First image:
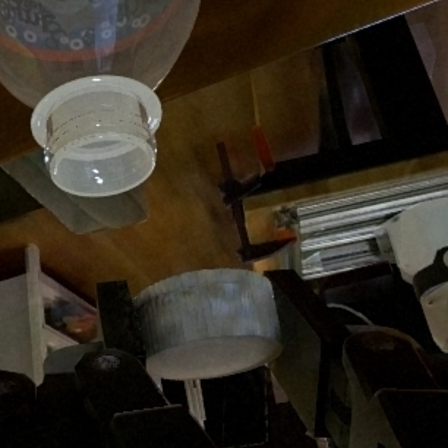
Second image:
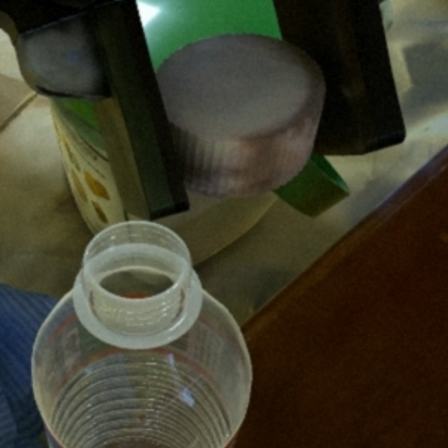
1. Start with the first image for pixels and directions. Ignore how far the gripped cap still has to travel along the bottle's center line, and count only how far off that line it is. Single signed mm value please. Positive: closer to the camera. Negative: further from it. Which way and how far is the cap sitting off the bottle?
-5
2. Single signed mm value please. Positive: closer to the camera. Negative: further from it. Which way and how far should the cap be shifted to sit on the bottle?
5
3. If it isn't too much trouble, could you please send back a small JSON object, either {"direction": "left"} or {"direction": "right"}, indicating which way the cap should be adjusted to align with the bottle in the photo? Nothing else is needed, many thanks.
{"direction": "left"}
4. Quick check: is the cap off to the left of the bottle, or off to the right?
It's off to the right.
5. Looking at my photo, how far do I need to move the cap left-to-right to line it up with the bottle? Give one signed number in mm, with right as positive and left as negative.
-17 mm
